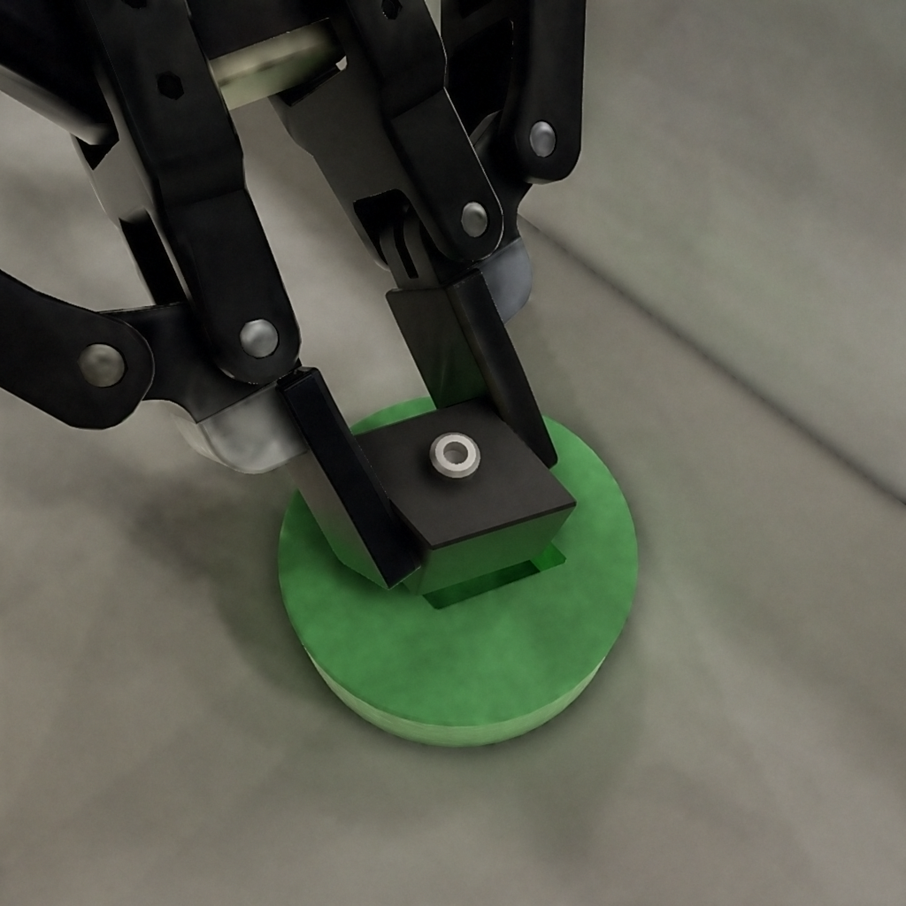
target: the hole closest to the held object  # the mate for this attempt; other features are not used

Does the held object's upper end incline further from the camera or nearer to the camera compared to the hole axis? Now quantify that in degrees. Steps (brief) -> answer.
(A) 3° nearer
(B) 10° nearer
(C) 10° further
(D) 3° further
Lower end at (438, 529)
20 mm back along its center line: (453, 484)
If it were straight, that would be at (436, 477)
The difference has a component of 6.6 px nearer to the camera
At about 5.33 px/mm, that's 6.6 / 5.33 = 1.2 mm
Its upper end leans asin(1.2 / 20) = 3° that way, so its lower end points further from the camera
Final answer: A
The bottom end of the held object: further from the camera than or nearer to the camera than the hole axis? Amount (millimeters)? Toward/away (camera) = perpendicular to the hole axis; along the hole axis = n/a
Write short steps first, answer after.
Lower end at (438, 529), hole at (457, 538)
Gap along the axis ≈ 9.6 mm
Pushed straight in, it lands at (439, 550)
Its miss has a component of 11.2 px nearer to the camera
Scale that way ≈ 4.61 px/mm
Offset = 11.2 / 4.61 = 2.4 mm
Final answer: Nearer, 2.4 mm
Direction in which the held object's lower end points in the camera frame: [-0.14, 0.46, 0.88]
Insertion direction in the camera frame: [0.00, 0.52, 0.86]
